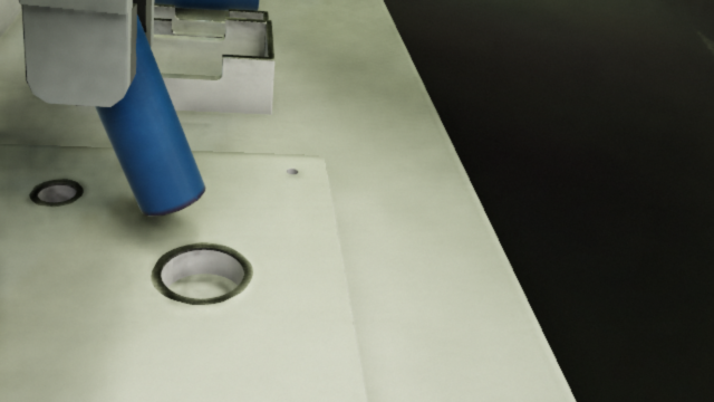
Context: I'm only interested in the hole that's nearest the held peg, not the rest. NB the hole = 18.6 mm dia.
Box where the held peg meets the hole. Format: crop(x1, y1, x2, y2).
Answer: crop(0, 40, 310, 350)
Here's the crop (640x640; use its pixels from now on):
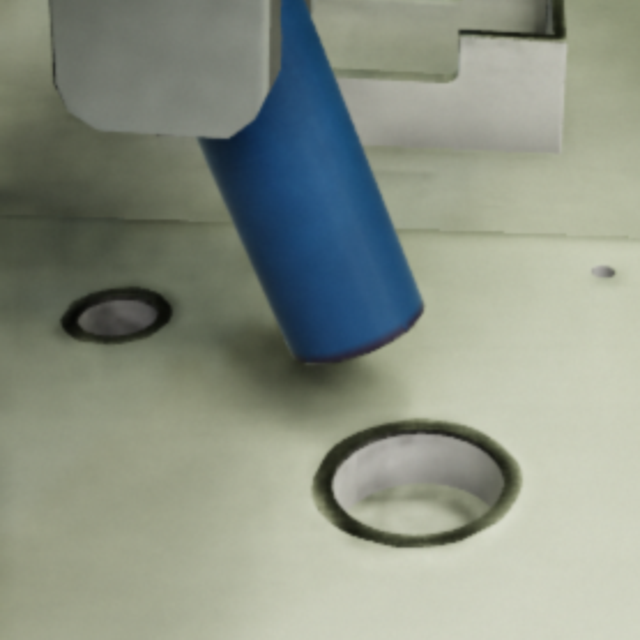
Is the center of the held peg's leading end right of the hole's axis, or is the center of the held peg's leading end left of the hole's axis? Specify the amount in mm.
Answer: Left, 6.2 mm
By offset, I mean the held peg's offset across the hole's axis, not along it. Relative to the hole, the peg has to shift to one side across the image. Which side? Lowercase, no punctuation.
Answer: right
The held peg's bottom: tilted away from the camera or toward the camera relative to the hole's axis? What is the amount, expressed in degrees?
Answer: Toward, 11°
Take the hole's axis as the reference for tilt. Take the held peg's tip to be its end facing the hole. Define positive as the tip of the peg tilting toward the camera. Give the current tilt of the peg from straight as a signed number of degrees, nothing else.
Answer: 11
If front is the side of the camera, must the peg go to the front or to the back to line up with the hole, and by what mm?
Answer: To the front, 13.1 mm.
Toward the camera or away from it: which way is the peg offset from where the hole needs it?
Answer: Away
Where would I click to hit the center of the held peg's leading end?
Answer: (359, 331)
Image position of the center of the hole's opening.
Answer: (418, 479)
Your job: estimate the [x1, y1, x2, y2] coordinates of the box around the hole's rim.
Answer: [332, 428, 503, 534]
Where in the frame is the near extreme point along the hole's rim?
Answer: (421, 535)
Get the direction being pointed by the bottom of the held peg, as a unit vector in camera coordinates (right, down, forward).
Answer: [0.26, 0.87, 0.42]
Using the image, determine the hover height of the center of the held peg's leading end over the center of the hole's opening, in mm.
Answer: 11.0 mm
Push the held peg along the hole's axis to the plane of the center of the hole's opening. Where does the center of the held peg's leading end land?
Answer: (361, 410)
